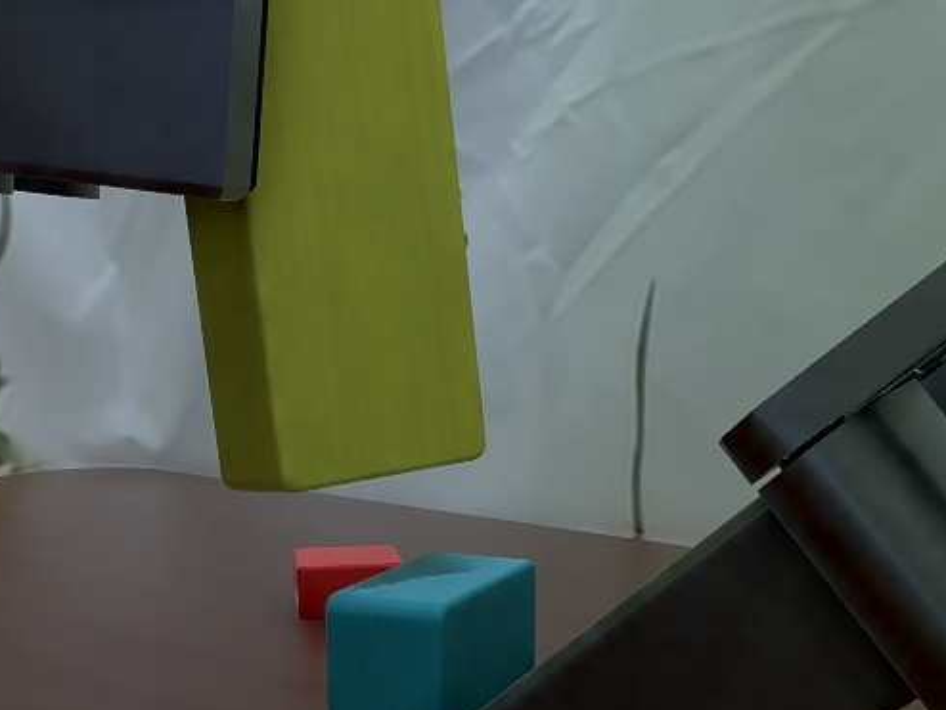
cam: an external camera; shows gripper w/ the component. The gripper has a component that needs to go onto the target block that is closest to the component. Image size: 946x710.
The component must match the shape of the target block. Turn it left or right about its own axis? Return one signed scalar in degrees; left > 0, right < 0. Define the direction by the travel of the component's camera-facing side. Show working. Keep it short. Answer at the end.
Across its lower end, its midline runs from (252, 494) to (454, 458)
Matched to the target block, that would run from (296, 493) to (412, 459)
So it's rolled about 27° left
So: -27

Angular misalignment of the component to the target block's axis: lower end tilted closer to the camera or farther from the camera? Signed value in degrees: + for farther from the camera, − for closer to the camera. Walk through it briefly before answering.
If it were straight, the component would be seen about 82° from end-on
It's seen about 85° from end-on
Its upper end leans 85 - 82 = 3° farther from the camera, so its lower end points closer to the camera
So: -3

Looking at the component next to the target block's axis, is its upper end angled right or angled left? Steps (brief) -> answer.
Lower end at (358, 475)
50 mm back along its center line: (304, 20)
If it were straight, that would be at (347, 15)
The difference has a component of 43.6 px left
At about 9.29 px/mm, that's 43.6 / 9.29 = 4.7 mm
Its upper end leans asin(4.7 / 50) = 5° that way, so its lower end points right
So: Left

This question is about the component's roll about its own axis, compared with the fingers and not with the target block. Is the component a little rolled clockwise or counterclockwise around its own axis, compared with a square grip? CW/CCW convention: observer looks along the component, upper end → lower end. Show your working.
Across its lower end, its midline runs from (252, 494) to (454, 458)
Square in the fingers, that would run from (293, 493) to (414, 459)
So it's rolled about 25° clockwise
So: Clockwise

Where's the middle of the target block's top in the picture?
(436, 574)

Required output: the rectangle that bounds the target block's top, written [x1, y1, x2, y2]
[322, 549, 538, 605]

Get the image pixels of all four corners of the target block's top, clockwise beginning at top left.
(322, 594), (430, 549), (538, 557), (444, 605)

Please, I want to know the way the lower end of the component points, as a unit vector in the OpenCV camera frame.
[0.10, 0.98, 0.16]

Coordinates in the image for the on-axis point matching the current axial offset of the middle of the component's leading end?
(435, 474)

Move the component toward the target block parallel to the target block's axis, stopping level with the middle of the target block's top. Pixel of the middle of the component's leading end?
(361, 575)
